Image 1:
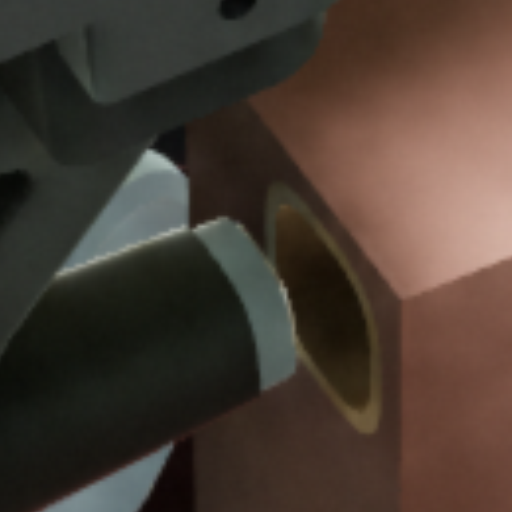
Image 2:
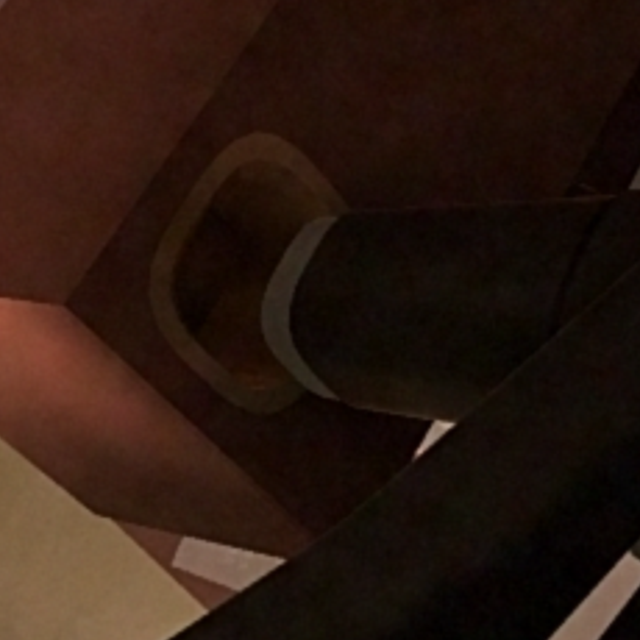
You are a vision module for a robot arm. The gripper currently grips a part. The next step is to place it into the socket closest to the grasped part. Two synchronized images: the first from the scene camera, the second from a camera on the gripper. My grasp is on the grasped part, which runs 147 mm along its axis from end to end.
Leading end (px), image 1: (264, 293)
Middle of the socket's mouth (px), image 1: (322, 308)
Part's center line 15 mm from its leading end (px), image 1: (76, 376)
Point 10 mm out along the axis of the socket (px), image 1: (197, 358)
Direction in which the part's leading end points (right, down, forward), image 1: [0.91, -0.40, 0.14]
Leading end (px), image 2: (320, 307)
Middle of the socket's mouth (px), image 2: (265, 274)
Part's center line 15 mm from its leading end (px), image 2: (495, 317)
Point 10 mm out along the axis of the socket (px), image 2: (371, 286)
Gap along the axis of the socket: 3.0 mm
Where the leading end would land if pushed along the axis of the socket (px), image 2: (290, 304)
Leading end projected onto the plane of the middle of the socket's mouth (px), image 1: (301, 279)

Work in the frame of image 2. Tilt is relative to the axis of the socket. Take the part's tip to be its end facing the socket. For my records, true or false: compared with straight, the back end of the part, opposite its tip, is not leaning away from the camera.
False

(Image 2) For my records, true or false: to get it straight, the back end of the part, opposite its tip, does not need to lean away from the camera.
True

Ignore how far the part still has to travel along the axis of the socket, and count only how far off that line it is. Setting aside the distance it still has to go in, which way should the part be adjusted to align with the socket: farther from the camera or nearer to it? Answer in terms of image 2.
Nearer

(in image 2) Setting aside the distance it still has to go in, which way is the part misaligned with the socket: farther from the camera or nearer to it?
Farther

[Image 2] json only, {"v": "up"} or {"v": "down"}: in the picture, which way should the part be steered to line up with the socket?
{"v": "up"}

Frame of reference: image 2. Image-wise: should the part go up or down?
Up

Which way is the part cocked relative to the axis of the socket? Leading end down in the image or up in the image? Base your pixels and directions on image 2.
Down
